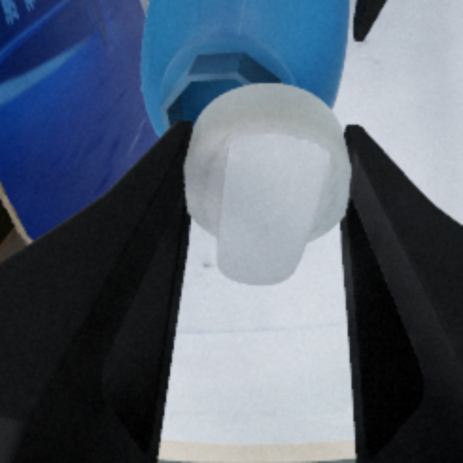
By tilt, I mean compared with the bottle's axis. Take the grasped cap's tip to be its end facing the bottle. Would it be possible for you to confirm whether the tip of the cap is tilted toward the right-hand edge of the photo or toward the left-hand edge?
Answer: It is tilted toward the left-hand edge.

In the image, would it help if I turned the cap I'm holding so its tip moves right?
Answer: Yes

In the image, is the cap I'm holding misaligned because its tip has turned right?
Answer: No

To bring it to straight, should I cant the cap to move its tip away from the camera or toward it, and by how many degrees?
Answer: Tip away from the camera, 3°

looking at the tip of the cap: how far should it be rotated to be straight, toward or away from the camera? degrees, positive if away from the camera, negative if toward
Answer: +3°

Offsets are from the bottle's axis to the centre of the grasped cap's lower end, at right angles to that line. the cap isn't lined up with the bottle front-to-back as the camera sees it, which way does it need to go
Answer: forward, toward the camera

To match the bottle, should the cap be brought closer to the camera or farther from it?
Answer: Closer

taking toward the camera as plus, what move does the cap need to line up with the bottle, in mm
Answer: +1.0 mm

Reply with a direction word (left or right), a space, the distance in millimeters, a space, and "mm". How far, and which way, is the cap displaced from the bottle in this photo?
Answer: right 10.3 mm
